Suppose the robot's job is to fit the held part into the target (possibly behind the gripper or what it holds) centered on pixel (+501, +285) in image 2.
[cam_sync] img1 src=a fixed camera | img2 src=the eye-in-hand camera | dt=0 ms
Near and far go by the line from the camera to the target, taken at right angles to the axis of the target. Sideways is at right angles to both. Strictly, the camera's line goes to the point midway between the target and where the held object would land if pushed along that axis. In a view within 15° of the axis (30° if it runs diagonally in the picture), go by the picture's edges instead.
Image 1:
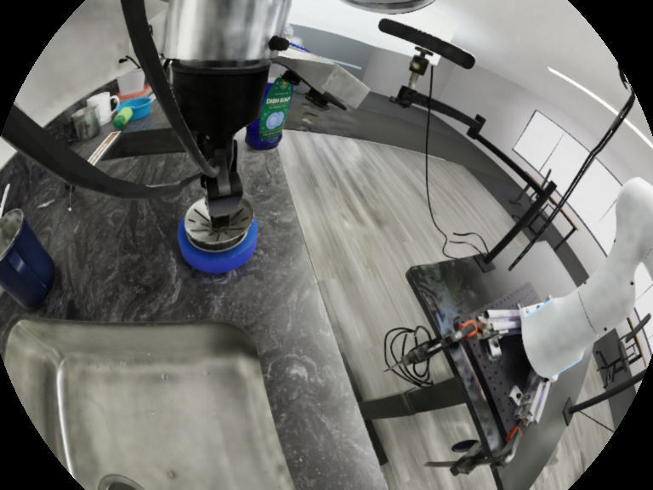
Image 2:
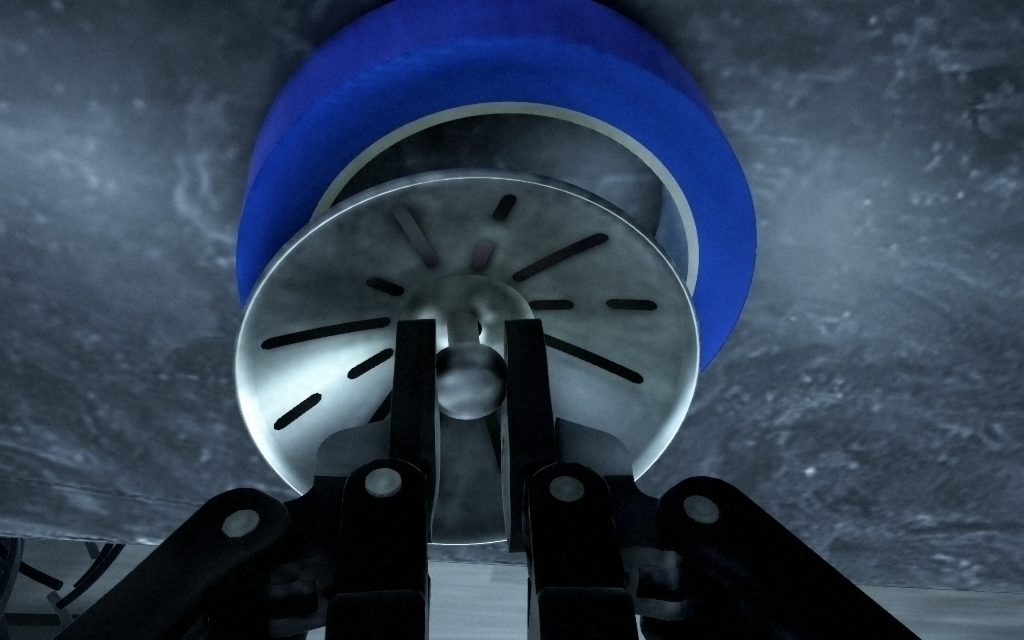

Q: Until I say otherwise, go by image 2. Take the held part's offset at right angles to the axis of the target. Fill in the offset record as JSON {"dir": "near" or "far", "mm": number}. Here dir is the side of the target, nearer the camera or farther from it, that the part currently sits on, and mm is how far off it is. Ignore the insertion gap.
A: {"dir": "far", "mm": 2.8}
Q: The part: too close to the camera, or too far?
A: Too far
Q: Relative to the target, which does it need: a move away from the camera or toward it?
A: toward
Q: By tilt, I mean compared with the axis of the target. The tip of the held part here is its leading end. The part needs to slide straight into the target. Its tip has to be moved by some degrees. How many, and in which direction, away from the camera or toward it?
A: 4 degrees, toward the camera.
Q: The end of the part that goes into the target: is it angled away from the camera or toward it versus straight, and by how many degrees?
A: Away from the camera, 4°
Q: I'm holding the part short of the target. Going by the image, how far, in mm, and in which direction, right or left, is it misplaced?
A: 7.8 mm, left
